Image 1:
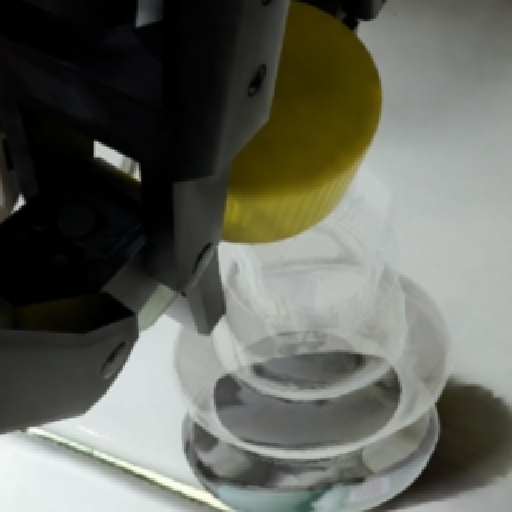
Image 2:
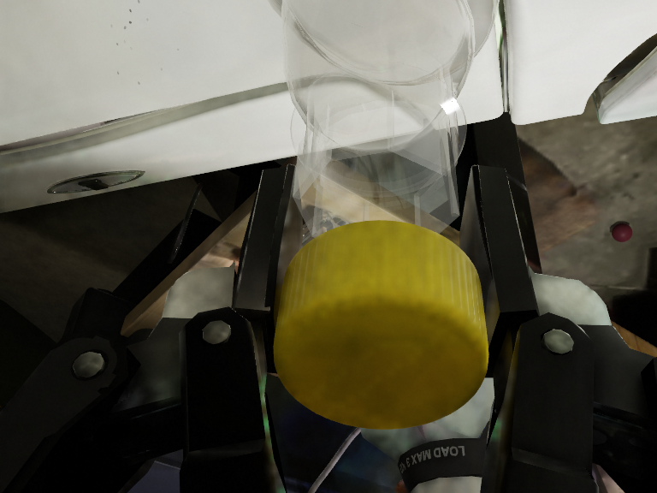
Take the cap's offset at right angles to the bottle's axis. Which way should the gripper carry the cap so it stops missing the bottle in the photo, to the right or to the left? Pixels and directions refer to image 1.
It should carry it to the right.
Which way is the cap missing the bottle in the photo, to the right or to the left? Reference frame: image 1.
It's missing it to the left.
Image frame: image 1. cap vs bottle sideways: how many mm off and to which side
9.9 mm, left
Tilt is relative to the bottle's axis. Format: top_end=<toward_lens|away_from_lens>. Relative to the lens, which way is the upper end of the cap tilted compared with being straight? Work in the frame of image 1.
top_end=toward_lens
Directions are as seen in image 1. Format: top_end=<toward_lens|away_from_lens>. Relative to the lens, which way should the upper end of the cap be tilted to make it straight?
top_end=away_from_lens
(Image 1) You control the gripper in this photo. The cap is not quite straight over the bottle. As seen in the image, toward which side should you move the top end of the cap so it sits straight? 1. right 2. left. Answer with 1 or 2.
2
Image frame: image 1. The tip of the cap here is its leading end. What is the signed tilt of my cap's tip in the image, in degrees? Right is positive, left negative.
-9°
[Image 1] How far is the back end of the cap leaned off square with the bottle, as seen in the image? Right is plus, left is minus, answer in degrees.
9°
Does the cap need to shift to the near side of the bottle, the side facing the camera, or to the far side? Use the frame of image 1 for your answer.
near
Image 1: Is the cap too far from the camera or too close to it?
Too far from the camera, by 4.9 mm.
